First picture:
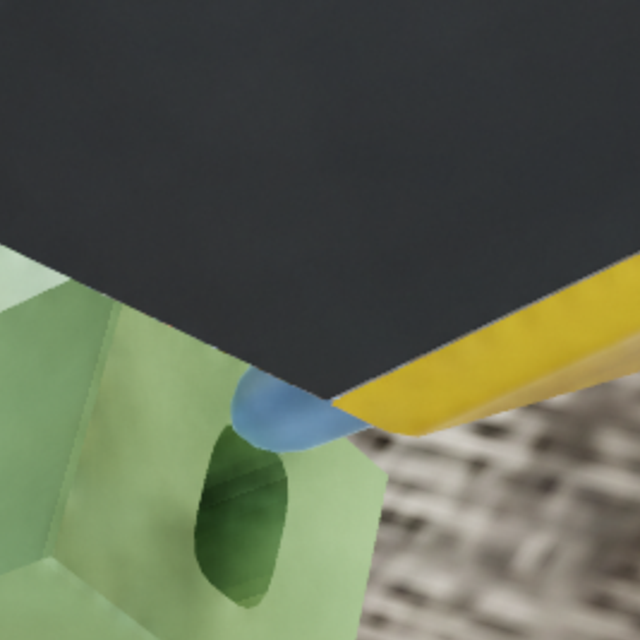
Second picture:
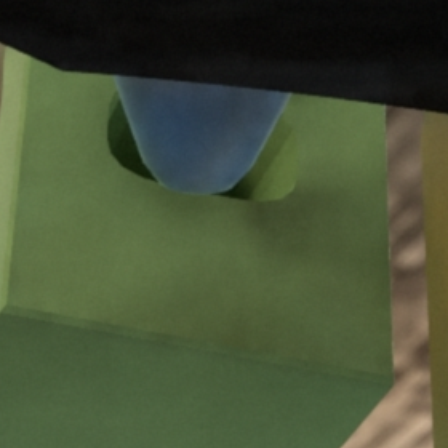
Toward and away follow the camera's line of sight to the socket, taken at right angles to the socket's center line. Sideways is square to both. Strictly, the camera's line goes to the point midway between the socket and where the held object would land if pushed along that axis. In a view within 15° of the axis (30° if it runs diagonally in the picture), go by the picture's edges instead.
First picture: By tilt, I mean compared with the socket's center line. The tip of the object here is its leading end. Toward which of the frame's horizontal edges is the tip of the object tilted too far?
Toward the bottom edge
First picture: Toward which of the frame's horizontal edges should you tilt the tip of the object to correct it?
Toward the top edge
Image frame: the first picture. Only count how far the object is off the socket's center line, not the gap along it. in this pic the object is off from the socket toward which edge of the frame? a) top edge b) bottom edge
a
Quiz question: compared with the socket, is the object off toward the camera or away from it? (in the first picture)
Toward it
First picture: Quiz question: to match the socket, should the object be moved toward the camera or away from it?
Away from it
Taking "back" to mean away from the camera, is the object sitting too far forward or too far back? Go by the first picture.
too far forward
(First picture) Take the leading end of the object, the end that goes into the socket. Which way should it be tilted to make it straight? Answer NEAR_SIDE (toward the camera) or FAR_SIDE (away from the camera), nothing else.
FAR_SIDE
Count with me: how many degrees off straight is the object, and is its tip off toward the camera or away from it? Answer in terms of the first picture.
13 degrees, toward the camera.
